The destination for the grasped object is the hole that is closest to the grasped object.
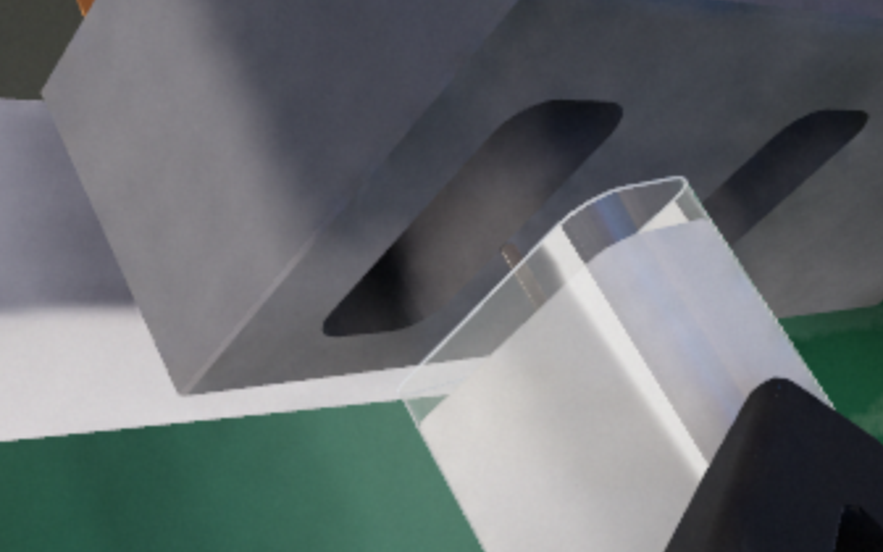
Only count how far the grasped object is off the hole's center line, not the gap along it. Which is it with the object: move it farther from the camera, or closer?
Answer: Move it farther from the camera, 1.2 mm.
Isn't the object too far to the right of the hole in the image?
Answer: Yes
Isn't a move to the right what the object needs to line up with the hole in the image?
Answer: No
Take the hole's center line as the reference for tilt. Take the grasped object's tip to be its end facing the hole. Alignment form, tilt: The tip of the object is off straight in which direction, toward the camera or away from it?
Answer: The tip is off straight by 4° toward the camera.
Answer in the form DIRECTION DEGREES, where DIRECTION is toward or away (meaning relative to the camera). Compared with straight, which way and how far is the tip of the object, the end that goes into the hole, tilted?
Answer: toward 4
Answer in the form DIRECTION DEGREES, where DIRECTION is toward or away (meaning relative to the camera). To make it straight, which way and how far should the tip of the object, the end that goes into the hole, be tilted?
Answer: away 4
